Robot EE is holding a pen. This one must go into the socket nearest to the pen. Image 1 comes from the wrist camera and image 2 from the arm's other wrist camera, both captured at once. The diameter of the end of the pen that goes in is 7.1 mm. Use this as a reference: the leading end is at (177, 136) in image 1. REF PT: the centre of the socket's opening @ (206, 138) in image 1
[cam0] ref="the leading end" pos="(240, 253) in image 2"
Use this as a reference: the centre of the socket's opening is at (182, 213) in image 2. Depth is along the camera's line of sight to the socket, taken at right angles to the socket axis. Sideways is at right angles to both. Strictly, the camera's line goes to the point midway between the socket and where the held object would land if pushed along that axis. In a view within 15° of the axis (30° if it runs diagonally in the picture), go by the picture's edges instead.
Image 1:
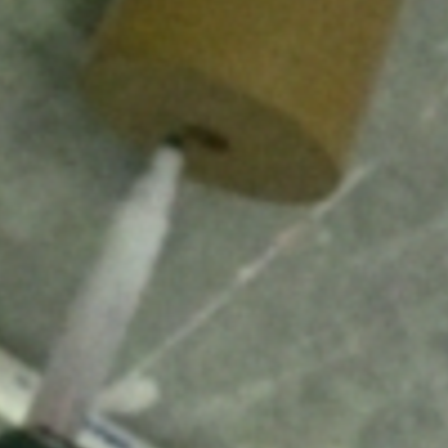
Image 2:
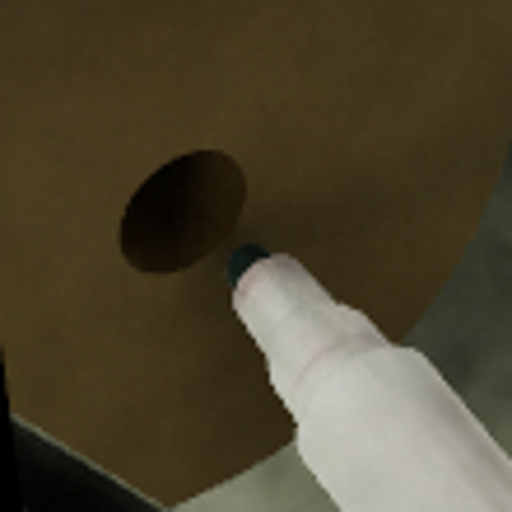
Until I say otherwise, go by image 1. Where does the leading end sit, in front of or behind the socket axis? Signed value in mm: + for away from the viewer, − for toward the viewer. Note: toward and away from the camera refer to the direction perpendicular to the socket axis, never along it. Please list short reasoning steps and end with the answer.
Image 1: leading end at (177, 136), socket at (206, 138)
Image 2: leading end at (240, 253), socket at (182, 213)
Let g be the gap along the axis, d the offset away from image 1's camera, and s the offset to the right in image 1
s ≈ -4.5 mm
In image 1 it looks 1.7 mm out along the axis: 0.93 g + 0.36 d + 0.01 s = 1.7
In image 2 it looks 1.0 mm across the axis (right is positive): 0.88 d + 0.48 s = 1.0
Solving: g = 0.5 mm, d = 3.6 mm
So: 3.6
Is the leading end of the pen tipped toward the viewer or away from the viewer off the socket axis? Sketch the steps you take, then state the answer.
If it were straight, the pen would be seen about 69° from end-on
It's seen about 66° from end-on
Its tail end leans 69 - 66 = 3° toward the viewer, so its leading end points away from the viewer
So: Away
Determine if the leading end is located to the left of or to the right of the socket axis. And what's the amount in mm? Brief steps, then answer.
Leading end at (177, 136), socket at (206, 138)
Gap along the axis ≈ 0.5 mm
Pushed straight in, it lands at (178, 134)
Its miss has a component of 26.4 px to the left
Scale that way ≈ 5.81 px/mm
Offset = 26.4 / 5.81 = 4.5 mm
So: Left, 4.5 mm
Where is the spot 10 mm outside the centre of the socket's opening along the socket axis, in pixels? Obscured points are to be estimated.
(183, 189)
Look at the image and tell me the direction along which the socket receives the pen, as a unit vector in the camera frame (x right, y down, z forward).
[0.40, -0.89, 0.21]
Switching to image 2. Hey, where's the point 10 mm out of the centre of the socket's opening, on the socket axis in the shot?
(268, 310)
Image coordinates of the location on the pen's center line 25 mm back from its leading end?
(443, 509)
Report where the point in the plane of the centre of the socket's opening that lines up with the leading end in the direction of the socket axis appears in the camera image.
(236, 248)
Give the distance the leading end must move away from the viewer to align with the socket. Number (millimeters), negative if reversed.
-5.7
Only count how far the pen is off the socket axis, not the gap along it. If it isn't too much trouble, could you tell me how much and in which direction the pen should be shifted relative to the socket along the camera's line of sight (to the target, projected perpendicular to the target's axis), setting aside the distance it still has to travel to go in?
5.7 mm toward the camera
